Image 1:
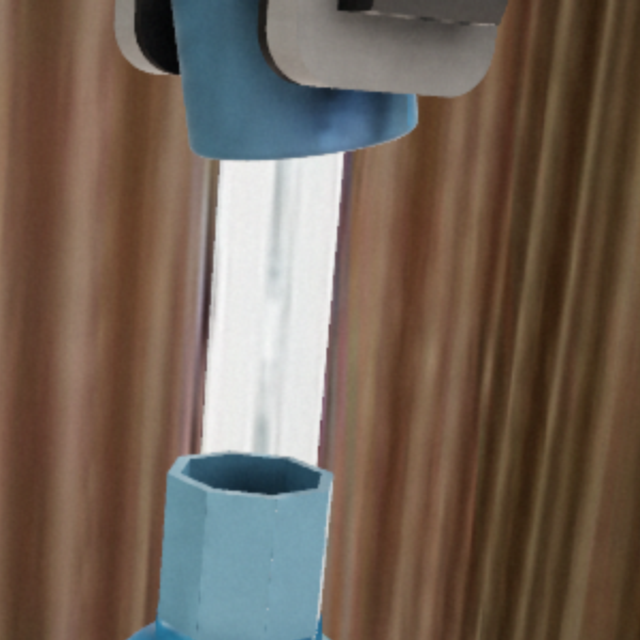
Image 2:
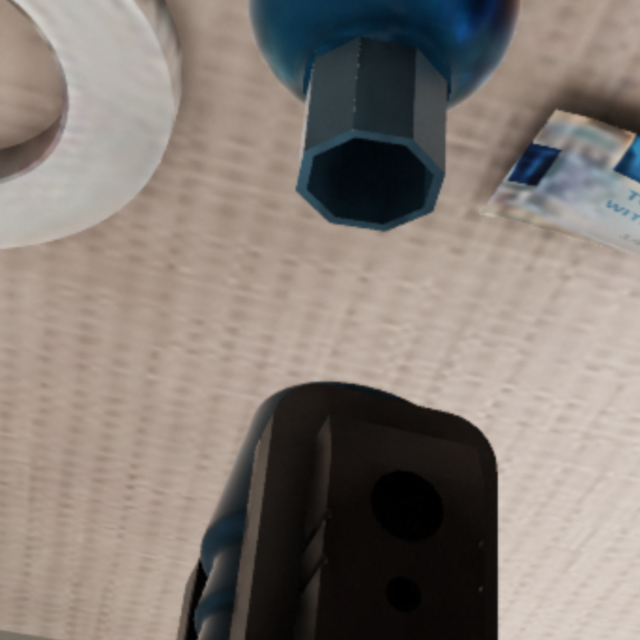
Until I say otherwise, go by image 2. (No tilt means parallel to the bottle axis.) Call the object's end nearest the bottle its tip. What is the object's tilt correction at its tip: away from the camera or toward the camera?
The tip needs 4° toward the camera.

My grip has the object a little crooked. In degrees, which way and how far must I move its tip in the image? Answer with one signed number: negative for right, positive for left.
12°

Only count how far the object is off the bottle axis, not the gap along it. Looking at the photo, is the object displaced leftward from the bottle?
No

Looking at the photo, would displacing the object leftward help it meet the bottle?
Yes

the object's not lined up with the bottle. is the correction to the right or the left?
to the left

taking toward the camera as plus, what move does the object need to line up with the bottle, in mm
+2.2 mm
